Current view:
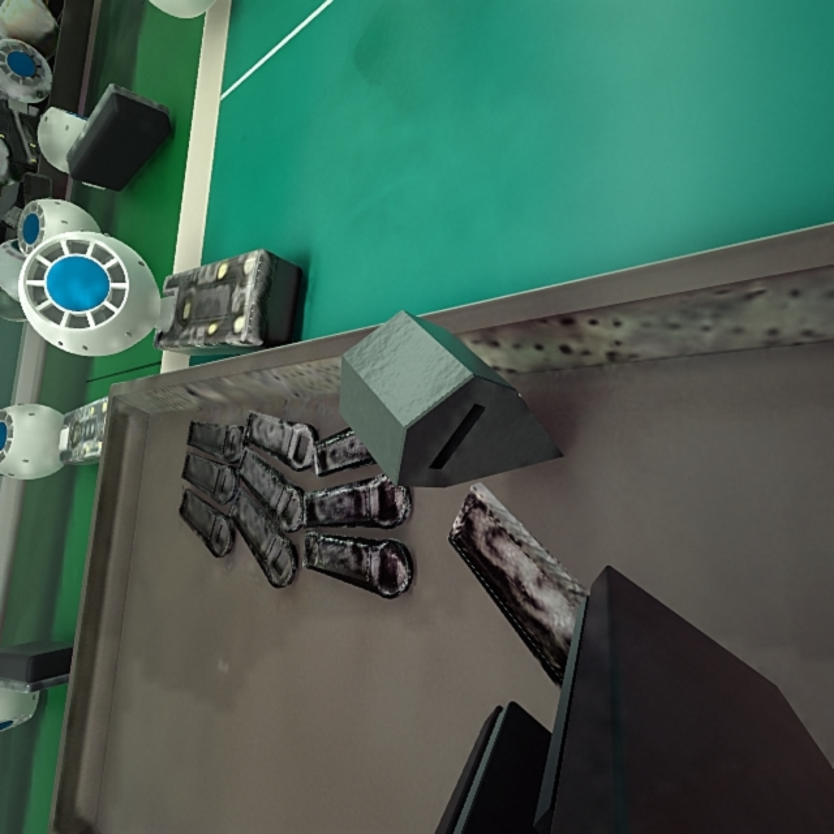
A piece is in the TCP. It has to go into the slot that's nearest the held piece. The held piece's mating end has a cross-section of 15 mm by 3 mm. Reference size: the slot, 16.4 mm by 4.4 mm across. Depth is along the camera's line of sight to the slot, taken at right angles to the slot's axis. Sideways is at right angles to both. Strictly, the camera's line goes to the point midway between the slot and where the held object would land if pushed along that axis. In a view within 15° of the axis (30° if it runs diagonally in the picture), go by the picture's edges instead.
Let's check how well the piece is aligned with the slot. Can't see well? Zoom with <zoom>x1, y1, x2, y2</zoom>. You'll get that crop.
<zoom>220, 320, 570, 670</zoom>
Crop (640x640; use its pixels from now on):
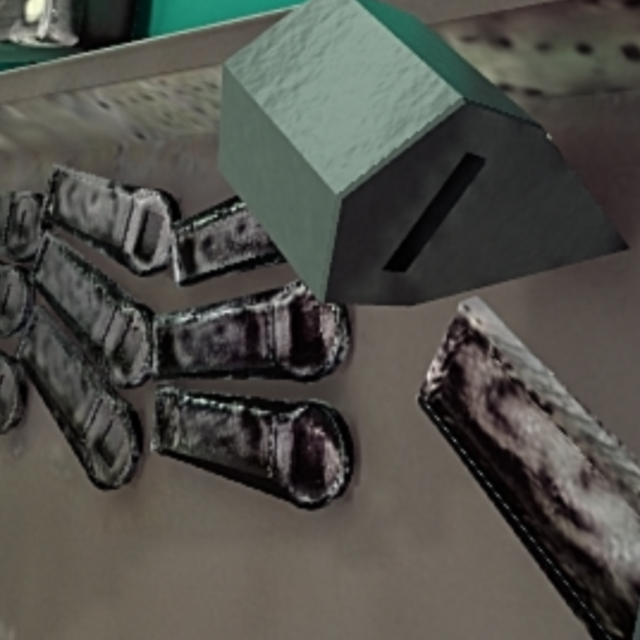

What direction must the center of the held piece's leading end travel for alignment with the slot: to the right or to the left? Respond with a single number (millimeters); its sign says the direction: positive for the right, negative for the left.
8.5

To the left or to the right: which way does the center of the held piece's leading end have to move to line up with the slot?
Right

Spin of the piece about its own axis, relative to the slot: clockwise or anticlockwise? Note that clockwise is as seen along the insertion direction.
Anticlockwise

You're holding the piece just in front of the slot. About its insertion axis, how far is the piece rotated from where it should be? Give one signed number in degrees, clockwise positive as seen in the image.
-21.9°

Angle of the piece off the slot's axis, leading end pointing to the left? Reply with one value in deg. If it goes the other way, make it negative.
0.5
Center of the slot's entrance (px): [434, 215]
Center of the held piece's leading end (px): [445, 349]
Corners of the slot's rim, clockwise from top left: [466, 152], [488, 158], [405, 272], [381, 270]
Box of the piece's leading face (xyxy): [413, 294, 479, 401]
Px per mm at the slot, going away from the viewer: 4.6
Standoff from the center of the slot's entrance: 12.7 mm
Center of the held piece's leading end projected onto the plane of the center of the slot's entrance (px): [374, 265]
